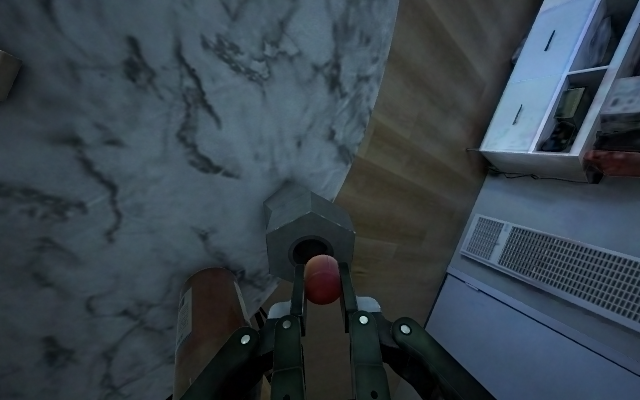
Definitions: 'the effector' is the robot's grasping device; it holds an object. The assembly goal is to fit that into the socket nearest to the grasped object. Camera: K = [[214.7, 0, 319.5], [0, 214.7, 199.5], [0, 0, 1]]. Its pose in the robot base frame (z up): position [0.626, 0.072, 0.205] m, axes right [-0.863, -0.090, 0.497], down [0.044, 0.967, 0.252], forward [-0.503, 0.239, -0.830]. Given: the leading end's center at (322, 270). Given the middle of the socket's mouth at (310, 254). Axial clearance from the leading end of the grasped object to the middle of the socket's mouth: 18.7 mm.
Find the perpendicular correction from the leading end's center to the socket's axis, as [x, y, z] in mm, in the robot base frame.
[6.4, 1.6, -3.4]
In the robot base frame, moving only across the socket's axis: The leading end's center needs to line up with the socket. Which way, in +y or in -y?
+y
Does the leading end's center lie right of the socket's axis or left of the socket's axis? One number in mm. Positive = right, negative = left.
+7
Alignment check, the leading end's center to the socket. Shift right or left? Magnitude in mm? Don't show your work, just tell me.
Left, 7 mm
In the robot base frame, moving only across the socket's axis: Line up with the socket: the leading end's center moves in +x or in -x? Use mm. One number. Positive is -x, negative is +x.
-6
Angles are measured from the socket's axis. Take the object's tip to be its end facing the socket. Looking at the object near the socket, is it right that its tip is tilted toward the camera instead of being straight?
No
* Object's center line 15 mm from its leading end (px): (323, 284)
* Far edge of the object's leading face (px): (322, 285)
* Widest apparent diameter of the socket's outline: 37 px
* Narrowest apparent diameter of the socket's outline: 29 px
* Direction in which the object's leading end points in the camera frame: [-0.05, -0.28, 0.96]
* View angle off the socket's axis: 39°
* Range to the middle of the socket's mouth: 17.2 cm
